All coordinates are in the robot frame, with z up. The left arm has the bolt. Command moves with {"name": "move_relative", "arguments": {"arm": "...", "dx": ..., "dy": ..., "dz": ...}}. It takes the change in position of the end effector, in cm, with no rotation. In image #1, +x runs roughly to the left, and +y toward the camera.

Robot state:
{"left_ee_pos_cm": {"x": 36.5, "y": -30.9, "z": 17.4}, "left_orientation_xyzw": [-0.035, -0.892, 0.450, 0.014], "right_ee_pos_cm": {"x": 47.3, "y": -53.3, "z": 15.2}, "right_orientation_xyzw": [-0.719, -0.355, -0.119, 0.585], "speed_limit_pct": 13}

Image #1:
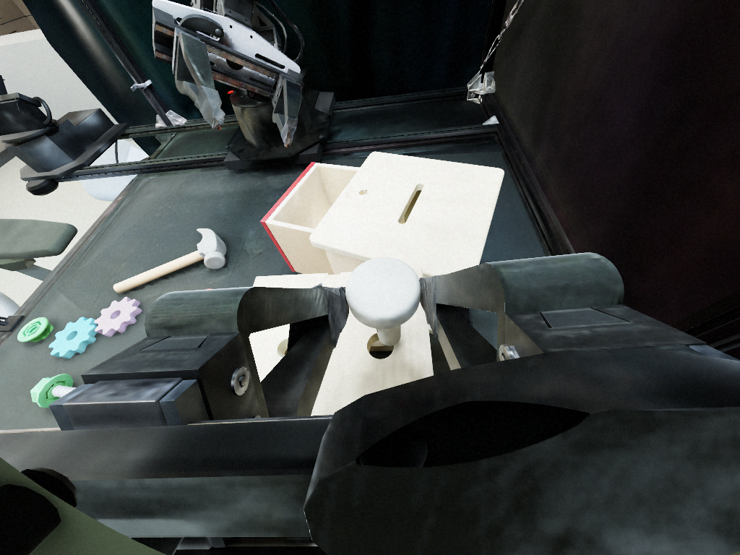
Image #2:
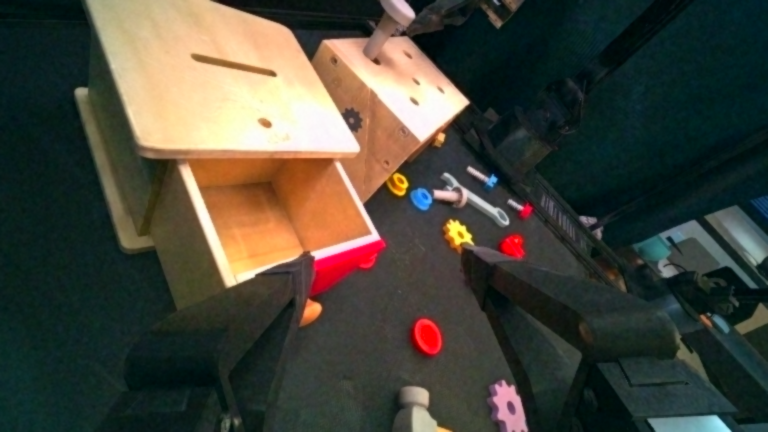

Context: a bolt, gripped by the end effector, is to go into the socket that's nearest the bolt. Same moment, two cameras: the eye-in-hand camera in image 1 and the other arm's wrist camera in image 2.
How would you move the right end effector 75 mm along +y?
{"name": "move_relative", "arguments": {"arm": "right", "dx": 0.0, "dy": 7.5, "dz": 0.0}}

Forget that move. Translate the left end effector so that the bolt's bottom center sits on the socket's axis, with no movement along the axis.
{"name": "move_relative", "arguments": {"arm": "left", "dx": 0.6, "dy": 0.5, "dz": 0.0}}
